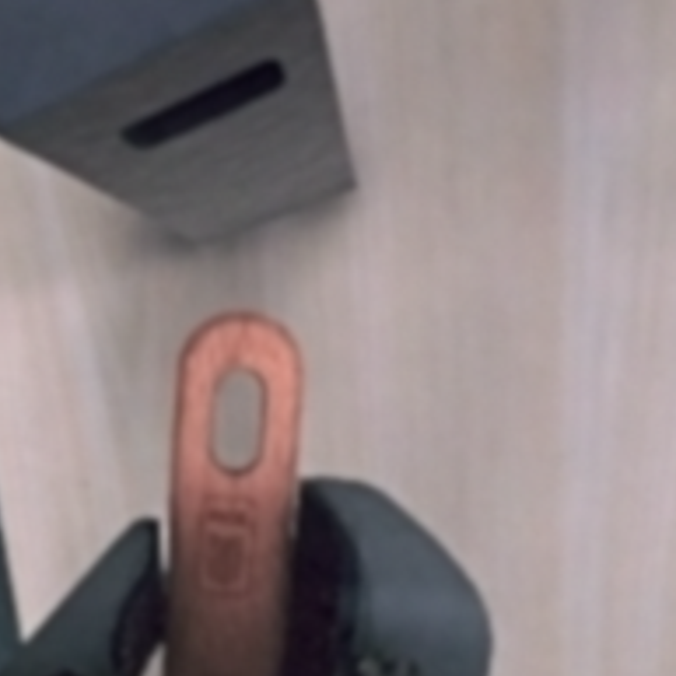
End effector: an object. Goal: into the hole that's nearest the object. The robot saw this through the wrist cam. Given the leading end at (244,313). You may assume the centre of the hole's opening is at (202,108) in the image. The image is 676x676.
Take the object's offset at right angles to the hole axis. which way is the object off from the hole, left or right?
left
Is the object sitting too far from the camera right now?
Yes
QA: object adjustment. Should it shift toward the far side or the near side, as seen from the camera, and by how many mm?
Near side, 15.0 mm
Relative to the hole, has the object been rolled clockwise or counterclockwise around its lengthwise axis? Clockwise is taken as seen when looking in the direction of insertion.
Clockwise
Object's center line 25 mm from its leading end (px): (235,442)
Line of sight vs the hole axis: 68 degrees
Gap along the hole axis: 31.1 mm
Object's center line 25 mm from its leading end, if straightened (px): (278,438)
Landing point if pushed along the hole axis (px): (198,147)
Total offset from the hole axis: 15.2 mm
